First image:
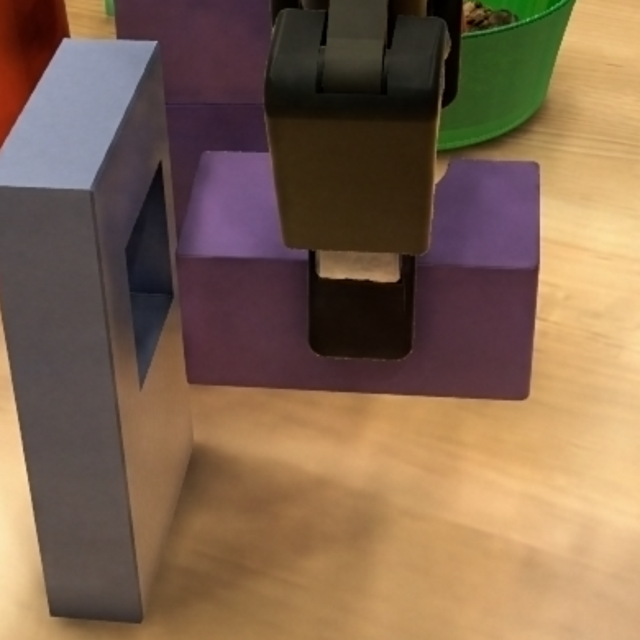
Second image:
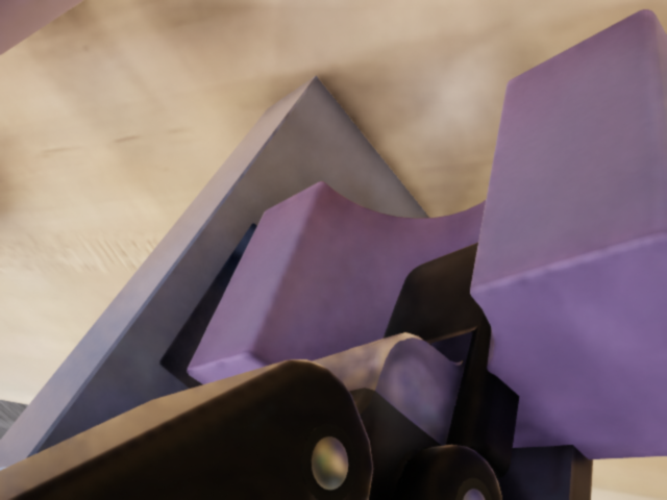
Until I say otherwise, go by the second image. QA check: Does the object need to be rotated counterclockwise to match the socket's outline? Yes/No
No

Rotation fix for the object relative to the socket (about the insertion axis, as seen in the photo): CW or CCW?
CW

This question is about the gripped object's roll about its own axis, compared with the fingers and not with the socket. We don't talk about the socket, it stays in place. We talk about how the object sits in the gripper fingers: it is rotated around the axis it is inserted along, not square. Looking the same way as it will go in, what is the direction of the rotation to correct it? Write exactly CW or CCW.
CW

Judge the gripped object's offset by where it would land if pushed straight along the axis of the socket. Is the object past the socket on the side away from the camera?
No

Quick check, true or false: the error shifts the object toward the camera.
True
